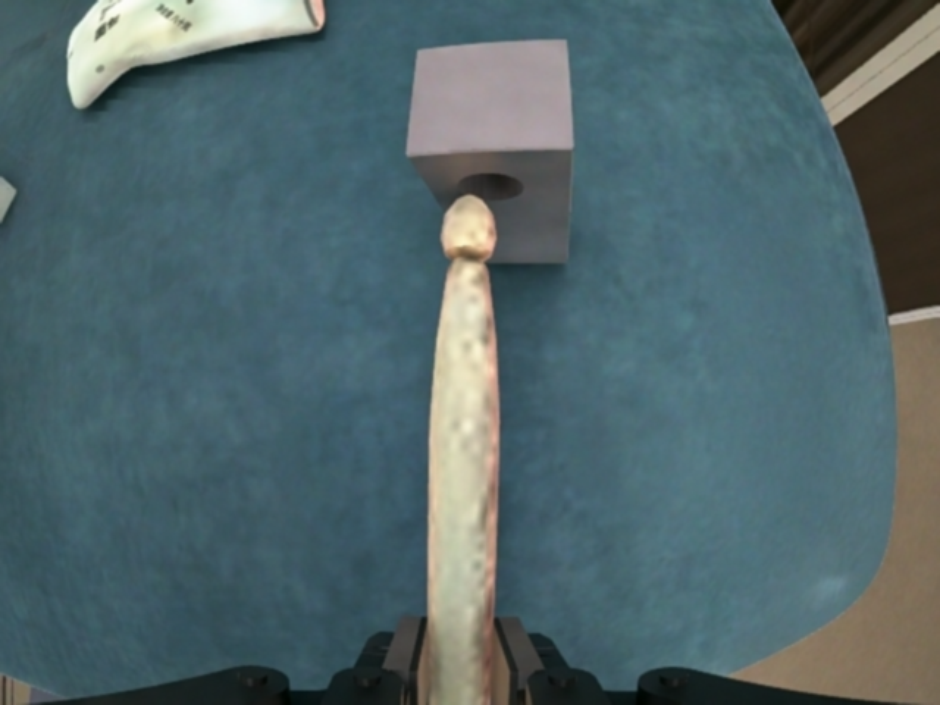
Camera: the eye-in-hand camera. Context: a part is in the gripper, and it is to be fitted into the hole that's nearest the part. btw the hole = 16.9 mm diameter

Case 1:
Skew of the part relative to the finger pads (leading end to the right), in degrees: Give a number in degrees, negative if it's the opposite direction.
0

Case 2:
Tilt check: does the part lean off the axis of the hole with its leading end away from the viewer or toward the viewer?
away

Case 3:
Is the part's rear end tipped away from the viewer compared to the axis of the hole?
no

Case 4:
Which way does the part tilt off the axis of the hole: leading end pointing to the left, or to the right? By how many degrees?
left, 1°

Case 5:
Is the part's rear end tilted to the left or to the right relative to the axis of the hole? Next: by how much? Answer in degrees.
right, 1°

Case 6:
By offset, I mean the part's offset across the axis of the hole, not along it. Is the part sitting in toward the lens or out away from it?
out

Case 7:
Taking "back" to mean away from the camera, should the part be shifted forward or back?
forward

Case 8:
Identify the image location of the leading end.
(469, 196)

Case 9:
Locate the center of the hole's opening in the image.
(490, 187)

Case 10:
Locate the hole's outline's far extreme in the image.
(489, 200)

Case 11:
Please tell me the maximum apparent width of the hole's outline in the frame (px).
67 px

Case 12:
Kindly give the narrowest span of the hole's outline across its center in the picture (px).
27 px

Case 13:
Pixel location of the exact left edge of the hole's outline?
(456, 186)

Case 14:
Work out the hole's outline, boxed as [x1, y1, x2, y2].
[456, 173, 524, 200]

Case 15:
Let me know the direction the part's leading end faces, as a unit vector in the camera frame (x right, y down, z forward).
[0.02, -0.99, 0.14]

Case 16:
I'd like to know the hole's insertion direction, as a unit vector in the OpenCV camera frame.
[0.04, -1.00, 0.08]

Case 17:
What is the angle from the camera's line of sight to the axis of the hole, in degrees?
66°

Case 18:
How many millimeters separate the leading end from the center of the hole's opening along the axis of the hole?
1.4 mm

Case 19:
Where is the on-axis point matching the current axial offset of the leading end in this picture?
(490, 192)

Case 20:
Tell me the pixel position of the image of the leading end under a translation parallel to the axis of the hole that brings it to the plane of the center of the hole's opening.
(469, 191)
